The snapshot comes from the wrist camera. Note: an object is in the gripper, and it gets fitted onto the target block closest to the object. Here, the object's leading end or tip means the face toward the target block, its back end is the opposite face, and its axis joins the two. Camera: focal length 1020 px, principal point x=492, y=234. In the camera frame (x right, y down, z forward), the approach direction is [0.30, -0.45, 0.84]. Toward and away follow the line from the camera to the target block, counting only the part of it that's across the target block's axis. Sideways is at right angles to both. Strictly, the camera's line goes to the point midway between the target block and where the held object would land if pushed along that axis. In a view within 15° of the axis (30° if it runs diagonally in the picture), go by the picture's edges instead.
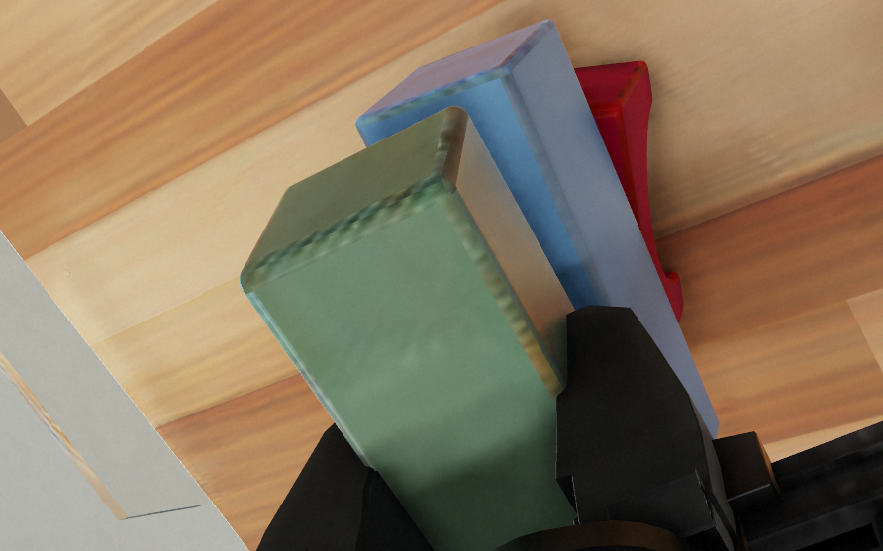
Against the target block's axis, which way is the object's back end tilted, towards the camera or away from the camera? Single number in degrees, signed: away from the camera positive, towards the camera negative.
-9
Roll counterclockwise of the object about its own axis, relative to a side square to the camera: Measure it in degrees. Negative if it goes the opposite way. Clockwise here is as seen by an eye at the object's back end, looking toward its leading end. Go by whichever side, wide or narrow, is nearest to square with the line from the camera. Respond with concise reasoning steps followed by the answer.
Across its leading end, its midline runs from x=426, y=408 to x=593, y=337
Square to the camera, that would run from x=414, y=370 to x=602, y=376
So it's rolled about 29° counterclockwise
Answer: +29
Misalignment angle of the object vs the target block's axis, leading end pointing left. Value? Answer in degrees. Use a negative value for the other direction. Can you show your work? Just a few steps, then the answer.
Leading end at x=508, y=373
20 mm back along its center line: x=506, y=451
If it were straight, that would be at x=467, y=452
The difference has a component of 33.8 px right
At about 7.06 px/mm, that's 33.8 / 7.06 = 4.8 mm
Its back end leans asin(4.8 / 20) = 14° that way, so its leading end points left
Answer: +14
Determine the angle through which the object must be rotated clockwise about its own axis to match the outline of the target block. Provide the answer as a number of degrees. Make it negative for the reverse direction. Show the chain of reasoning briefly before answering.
Across its leading end, its midline runs from x=426, y=408 to x=593, y=337
Matched to the target block, that would run from x=424, y=405 to x=595, y=340
So it's rolled about 2° counterclockwise
Answer: +2
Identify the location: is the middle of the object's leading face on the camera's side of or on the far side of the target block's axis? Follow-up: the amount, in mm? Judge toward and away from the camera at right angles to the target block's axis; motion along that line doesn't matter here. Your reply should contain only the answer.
far side, 0.2 mm
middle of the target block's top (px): x=533, y=329
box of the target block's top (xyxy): [345, 63, 707, 539]
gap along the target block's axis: 13.5 mm
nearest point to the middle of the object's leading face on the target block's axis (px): x=510, y=373
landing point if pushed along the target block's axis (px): x=531, y=329
